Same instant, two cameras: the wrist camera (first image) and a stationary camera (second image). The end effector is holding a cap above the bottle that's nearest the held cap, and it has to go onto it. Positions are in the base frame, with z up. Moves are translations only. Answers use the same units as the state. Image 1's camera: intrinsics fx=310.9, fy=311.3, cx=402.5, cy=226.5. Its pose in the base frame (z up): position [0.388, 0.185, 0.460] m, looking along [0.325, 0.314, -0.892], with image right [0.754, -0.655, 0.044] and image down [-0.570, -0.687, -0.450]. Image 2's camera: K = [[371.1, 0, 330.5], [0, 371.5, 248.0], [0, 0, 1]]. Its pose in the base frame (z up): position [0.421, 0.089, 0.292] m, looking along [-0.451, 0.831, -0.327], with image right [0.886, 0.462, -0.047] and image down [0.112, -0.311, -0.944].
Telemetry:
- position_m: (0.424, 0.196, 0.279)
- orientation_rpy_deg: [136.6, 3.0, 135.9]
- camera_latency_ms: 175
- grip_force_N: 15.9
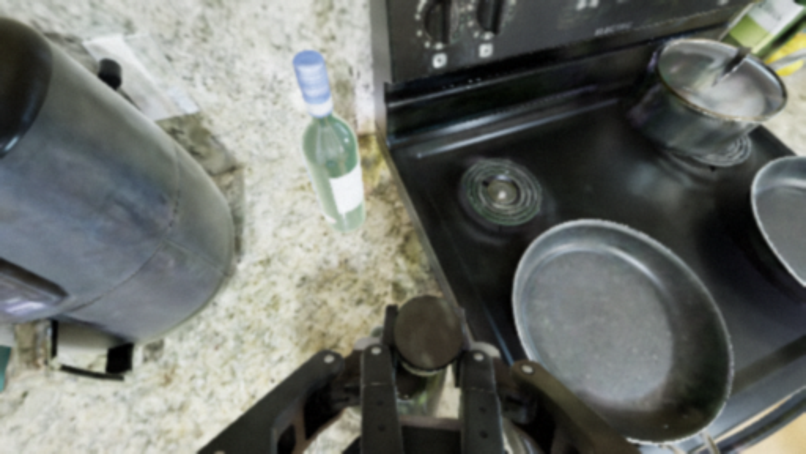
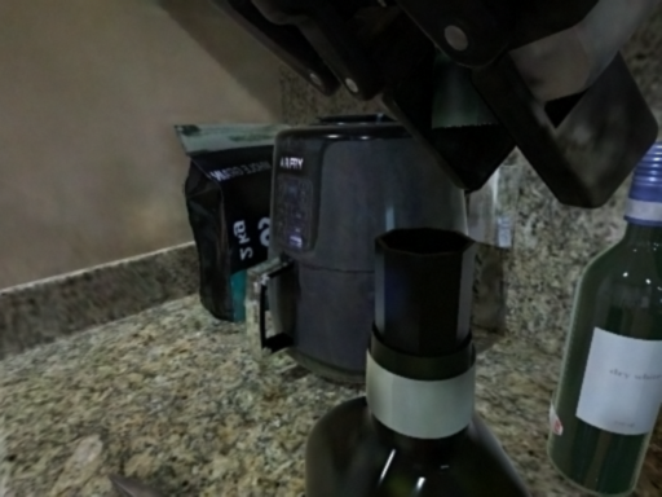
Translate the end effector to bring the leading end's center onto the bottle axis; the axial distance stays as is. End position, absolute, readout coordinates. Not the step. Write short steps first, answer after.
Now at (0.424, 0.196, 0.279)
Move by (-0.015, -0.006, 0.000)
x: 0.424 - 0.015 = 0.409
y: 0.196 - 0.006 = 0.190
z: 0.279 + 0.000 = 0.279
Final answer: (0.409, 0.190, 0.279)
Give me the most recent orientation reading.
[136.6, 3.0, 135.9]
